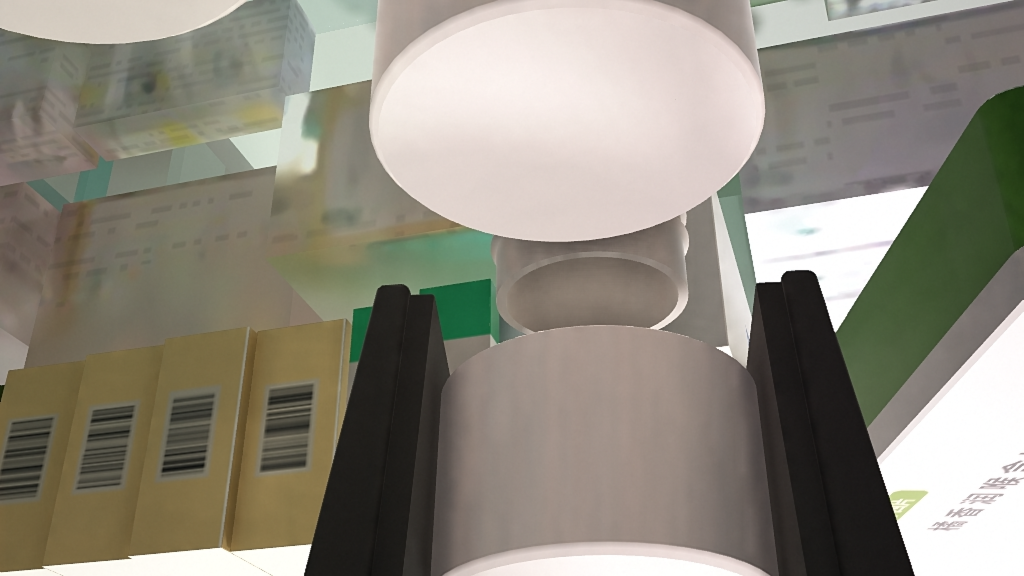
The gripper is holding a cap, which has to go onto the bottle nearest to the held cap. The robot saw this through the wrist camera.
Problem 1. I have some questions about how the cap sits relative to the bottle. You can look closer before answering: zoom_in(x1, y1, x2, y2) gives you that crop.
zoom_in(280, 6, 850, 576)
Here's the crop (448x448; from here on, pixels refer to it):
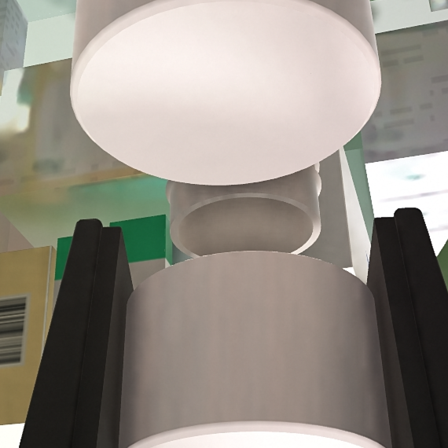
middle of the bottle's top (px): (245, 232)
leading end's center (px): (249, 313)
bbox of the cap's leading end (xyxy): [126, 249, 374, 363]
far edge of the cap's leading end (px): (251, 363)
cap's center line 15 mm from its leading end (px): (252, 400)
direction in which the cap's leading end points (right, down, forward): [0.02, -0.84, 0.55]
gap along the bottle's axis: 15.3 mm
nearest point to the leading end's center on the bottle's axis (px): (248, 314)
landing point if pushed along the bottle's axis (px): (245, 231)
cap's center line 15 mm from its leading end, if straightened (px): (253, 402)
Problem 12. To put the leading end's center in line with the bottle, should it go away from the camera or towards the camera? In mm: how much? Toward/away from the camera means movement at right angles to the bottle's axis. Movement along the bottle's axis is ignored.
0.2 mm away
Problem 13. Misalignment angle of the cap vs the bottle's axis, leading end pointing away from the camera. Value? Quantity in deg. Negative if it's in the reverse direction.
+4
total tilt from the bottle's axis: 4°
